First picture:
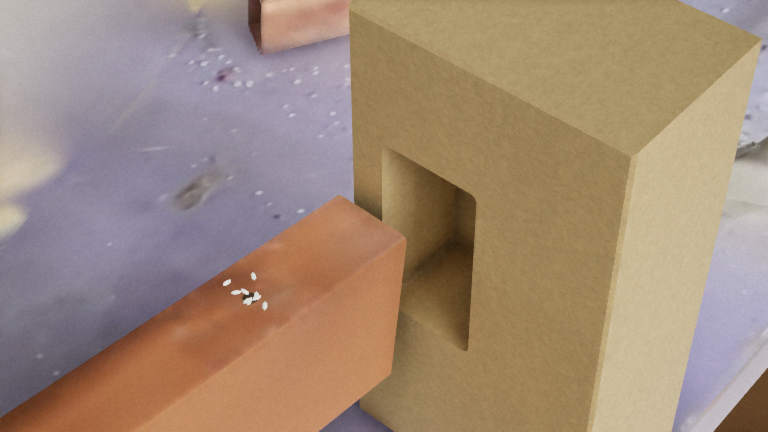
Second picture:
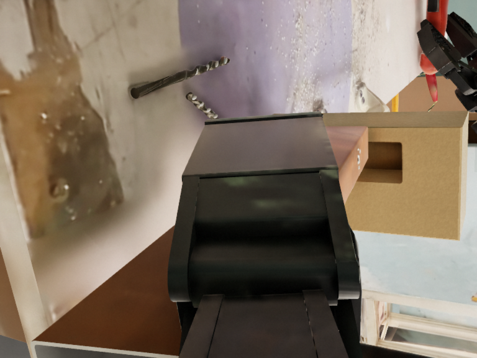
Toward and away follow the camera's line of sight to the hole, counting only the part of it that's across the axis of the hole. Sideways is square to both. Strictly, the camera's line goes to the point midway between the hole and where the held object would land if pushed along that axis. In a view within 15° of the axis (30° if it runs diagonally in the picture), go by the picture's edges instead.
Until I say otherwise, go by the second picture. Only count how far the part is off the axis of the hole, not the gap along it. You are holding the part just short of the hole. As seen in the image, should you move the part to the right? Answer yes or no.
Yes

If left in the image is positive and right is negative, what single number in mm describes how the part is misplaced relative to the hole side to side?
+15.8 mm

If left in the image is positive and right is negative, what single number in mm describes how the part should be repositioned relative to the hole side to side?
-15.8 mm

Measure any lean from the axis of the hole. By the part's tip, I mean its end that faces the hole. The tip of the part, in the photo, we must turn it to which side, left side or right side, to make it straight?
right

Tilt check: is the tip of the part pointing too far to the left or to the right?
left

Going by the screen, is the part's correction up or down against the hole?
The correction is down on the screen.

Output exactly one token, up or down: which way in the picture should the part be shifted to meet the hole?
down
